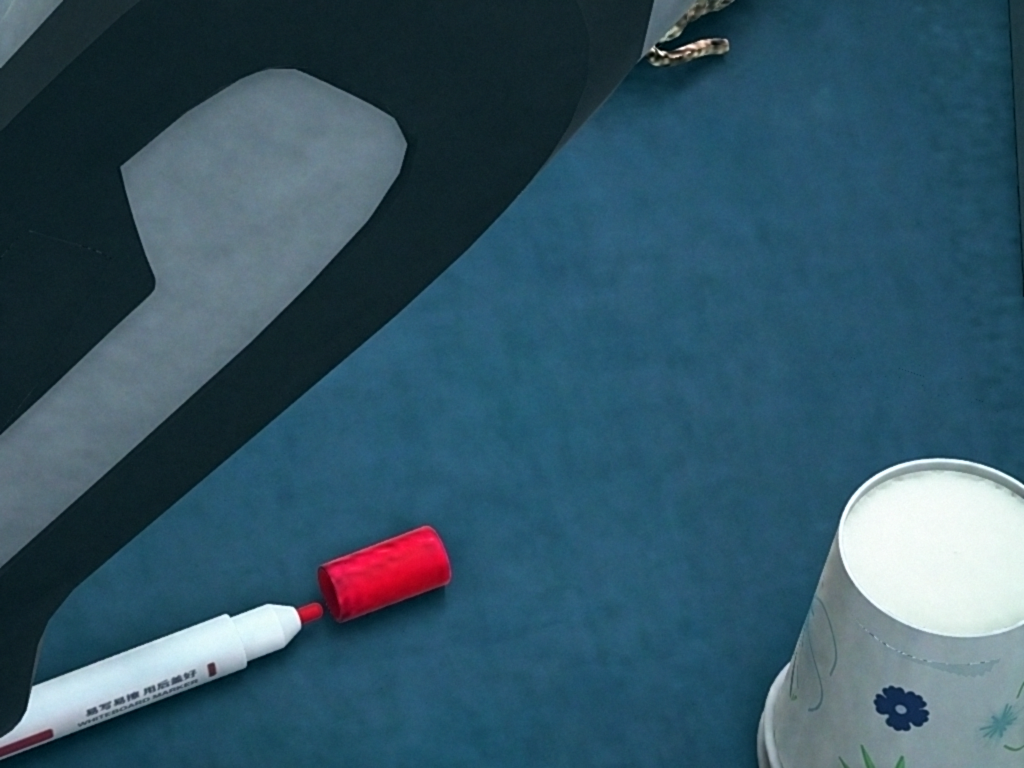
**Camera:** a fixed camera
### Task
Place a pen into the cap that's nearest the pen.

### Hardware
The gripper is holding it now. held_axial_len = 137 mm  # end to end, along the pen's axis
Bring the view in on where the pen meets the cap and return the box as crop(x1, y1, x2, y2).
crop(200, 540, 390, 730)
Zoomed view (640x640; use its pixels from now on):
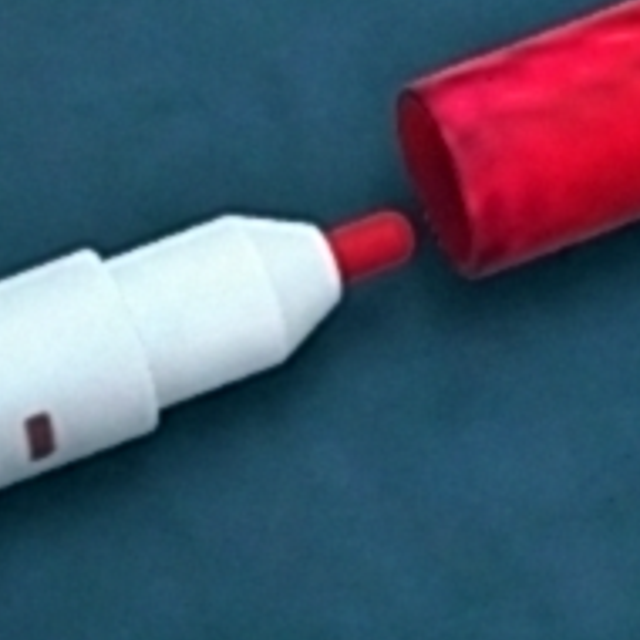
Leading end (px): [410, 230]
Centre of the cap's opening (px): [436, 184]
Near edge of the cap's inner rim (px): [456, 176]
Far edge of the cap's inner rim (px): [416, 191]
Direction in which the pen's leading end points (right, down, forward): [0.89, -0.32, 0.32]
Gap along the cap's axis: 3 mm
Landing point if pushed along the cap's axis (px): [447, 216]
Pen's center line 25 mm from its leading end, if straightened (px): [107, 343]
